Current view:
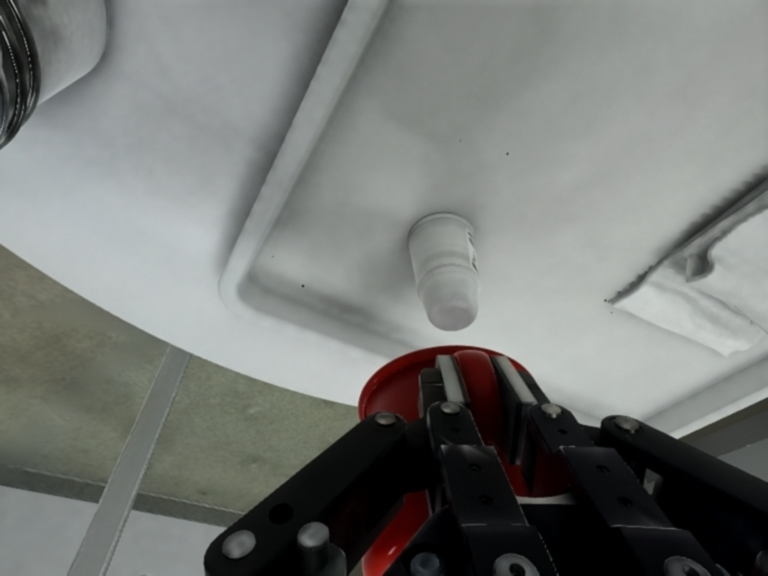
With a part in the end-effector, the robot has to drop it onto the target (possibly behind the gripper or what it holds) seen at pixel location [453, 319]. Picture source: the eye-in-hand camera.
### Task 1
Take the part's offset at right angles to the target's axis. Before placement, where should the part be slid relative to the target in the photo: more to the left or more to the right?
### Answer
It should be slid more to the right.
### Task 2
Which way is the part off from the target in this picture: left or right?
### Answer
left
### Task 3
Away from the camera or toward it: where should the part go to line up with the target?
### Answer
Toward it
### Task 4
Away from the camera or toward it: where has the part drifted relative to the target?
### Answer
Away from it
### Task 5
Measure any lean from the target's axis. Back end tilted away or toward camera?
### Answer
toward
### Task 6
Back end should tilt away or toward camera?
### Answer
away
